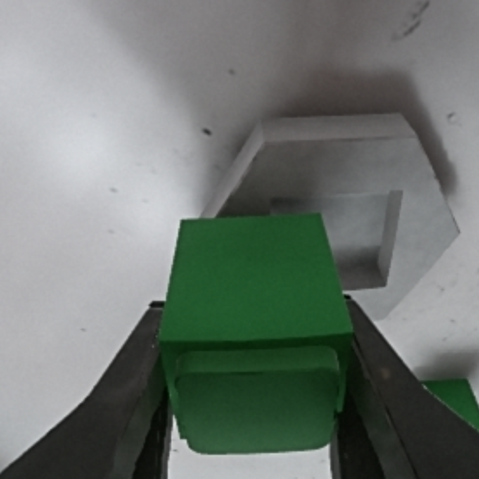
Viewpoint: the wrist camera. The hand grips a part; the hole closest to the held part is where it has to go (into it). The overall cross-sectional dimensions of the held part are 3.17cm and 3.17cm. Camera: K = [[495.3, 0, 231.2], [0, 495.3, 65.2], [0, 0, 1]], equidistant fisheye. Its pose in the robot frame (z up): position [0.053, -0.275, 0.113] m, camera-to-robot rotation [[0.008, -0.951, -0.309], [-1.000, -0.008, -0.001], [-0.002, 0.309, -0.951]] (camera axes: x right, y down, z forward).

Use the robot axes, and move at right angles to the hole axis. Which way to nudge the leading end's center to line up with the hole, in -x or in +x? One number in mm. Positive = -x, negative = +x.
+0.6
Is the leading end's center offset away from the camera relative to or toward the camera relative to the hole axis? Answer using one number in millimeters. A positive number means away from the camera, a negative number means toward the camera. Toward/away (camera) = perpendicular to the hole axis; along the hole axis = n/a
-4.7
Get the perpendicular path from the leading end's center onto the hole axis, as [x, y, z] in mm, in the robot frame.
[-0.6, -21.2, 0.0]
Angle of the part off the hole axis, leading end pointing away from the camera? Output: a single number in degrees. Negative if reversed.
+3
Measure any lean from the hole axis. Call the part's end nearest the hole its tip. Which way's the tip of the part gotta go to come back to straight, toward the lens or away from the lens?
Toward
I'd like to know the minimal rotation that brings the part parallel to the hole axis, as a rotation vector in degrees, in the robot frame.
[1, -3, 0]
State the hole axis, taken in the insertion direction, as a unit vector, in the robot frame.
[0.00, 0.00, -1.00]
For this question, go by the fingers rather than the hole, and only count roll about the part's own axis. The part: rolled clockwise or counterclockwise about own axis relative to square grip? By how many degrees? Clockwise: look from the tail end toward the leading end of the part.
counterclockwise, 2 degrees
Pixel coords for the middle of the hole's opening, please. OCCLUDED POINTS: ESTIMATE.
(333, 247)
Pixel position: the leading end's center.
(253, 270)
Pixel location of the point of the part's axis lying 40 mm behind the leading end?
(258, 404)
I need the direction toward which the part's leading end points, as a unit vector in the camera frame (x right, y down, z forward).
[0.01, -0.26, 0.97]
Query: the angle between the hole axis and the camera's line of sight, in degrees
41 degrees
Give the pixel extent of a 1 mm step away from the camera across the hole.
2.9
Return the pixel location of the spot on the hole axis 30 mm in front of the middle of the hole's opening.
(356, 332)
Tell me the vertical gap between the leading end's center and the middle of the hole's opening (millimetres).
9.1 mm
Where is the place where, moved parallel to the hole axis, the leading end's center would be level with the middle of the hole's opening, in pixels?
(251, 247)
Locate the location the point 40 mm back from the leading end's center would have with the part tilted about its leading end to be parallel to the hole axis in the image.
(260, 410)
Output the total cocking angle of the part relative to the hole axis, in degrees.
3 degrees
